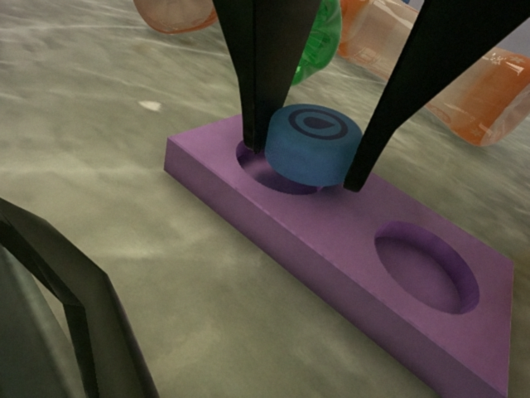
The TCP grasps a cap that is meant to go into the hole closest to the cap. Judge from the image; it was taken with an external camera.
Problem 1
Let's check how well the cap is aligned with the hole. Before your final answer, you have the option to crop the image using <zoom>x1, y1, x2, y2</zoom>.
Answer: <zoom>190, 70, 390, 270</zoom>
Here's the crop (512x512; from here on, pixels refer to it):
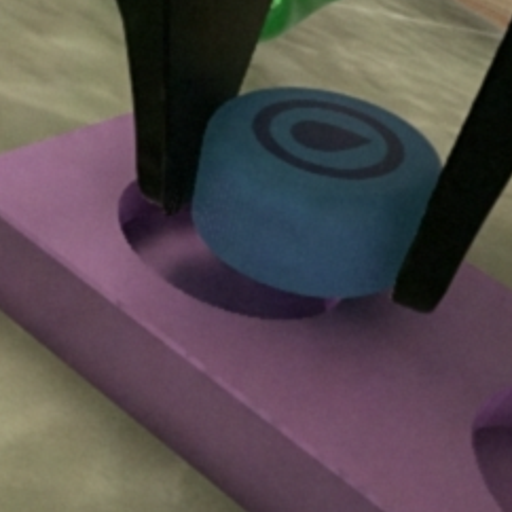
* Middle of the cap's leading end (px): (304, 223)
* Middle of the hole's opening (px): (236, 236)
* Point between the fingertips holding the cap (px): (318, 196)
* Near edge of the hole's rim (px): (203, 302)
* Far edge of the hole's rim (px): (262, 184)
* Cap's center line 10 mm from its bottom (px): (321, 163)
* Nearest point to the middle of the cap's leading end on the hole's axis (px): (245, 213)
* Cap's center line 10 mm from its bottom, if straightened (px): (332, 165)

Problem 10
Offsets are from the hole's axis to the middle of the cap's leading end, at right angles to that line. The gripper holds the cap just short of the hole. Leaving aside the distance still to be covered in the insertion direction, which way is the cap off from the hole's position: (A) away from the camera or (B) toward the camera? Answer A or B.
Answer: A

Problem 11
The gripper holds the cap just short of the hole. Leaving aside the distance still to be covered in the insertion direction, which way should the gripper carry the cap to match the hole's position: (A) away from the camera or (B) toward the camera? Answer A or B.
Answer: B

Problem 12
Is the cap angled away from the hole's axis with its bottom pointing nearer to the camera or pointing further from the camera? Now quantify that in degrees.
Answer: Further, 4°
